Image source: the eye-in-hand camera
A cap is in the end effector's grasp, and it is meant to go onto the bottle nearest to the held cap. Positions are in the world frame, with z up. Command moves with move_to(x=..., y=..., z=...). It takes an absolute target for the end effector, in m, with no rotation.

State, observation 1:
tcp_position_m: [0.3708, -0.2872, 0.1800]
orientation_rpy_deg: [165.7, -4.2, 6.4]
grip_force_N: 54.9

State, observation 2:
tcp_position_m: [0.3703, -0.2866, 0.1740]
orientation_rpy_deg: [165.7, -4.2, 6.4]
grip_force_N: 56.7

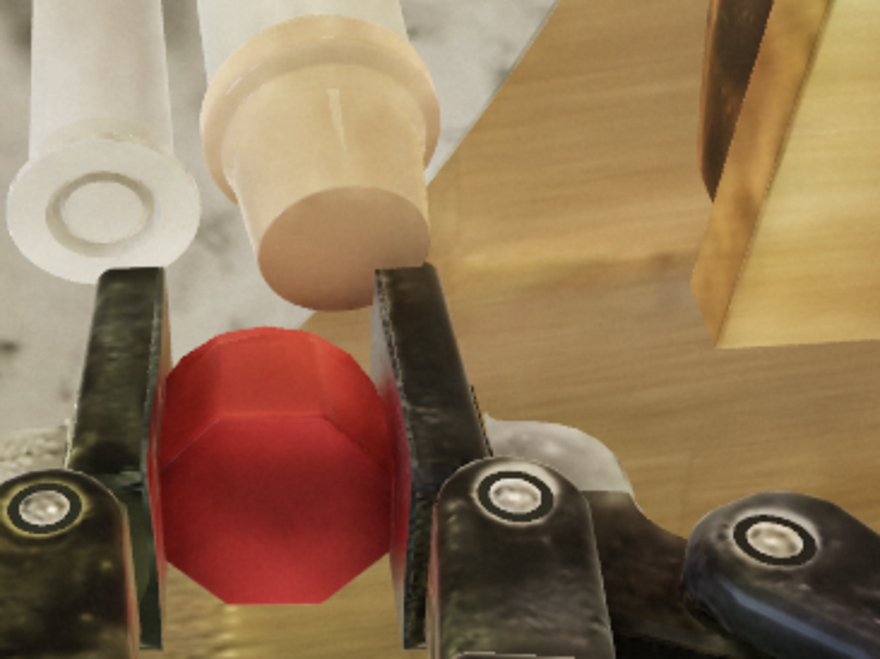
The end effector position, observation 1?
[0.3708, -0.2872, 0.1800]

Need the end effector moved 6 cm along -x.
move_to(x=0.3103, y=-0.2866, z=0.1740)
